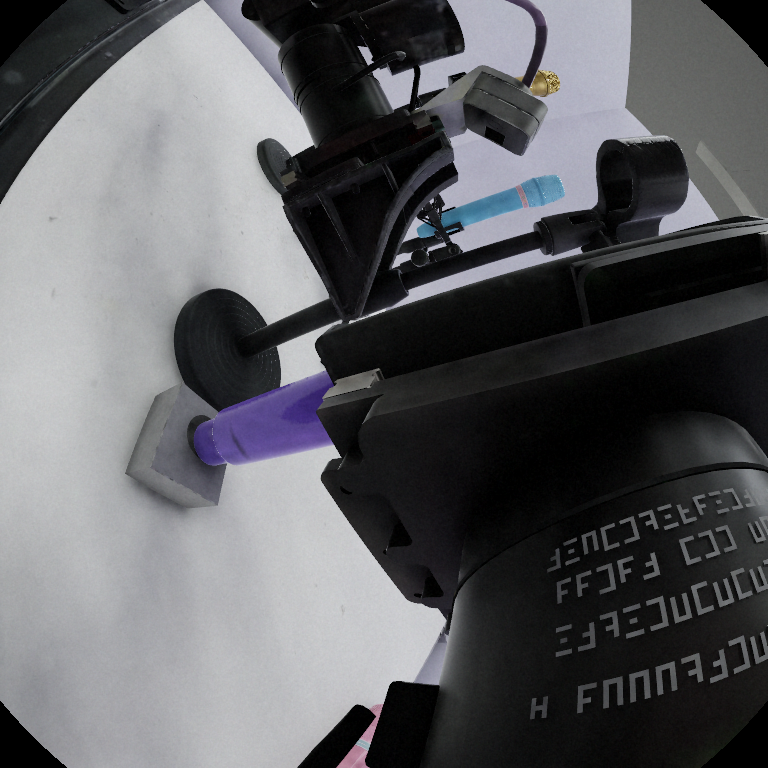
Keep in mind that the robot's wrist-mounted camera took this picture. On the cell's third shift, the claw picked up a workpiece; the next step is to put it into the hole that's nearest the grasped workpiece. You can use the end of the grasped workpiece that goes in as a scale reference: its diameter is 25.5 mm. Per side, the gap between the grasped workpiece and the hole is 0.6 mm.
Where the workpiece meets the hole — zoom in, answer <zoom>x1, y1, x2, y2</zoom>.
<zoom>150, 350, 350, 550</zoom>
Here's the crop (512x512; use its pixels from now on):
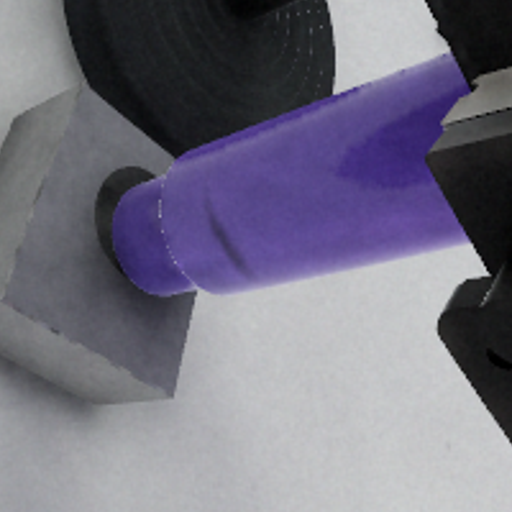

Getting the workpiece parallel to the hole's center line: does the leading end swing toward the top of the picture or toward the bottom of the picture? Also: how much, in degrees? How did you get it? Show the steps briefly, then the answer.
Leading end at x=153, y=240
50 mm back along its center line: x=319, y=191
If it were straight, that would be at x=319, y=192
The difference has a component of 1.3 px toward the top of the picture
At about 5.29 px/mm, that's 1.3 / 5.29 = 0.2 mm
Its tail end leans asin(0.2 / 50) = 0° that way
Final answer: 0°

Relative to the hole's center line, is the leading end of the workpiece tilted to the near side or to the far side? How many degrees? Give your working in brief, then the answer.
Leading end at x=153, y=240
50 mm back along its center line: x=319, y=191
If it were straight, that would be at x=319, y=192
The difference has a component of 0.8 px to the far side
At about 3.13 px/mm, that's 0.8 / 3.13 = 0.3 mm
Its tail end leans asin(0.3 / 50) = 0° that way
Final answer: 0°
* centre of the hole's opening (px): x=140, y=224
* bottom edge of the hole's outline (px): x=158, y=281
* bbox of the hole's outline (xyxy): [95, 166, 183, 282]
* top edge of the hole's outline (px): x=124, y=167
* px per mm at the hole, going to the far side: 3.2
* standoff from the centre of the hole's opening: 4.3 mm
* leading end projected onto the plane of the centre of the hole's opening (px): x=141, y=243
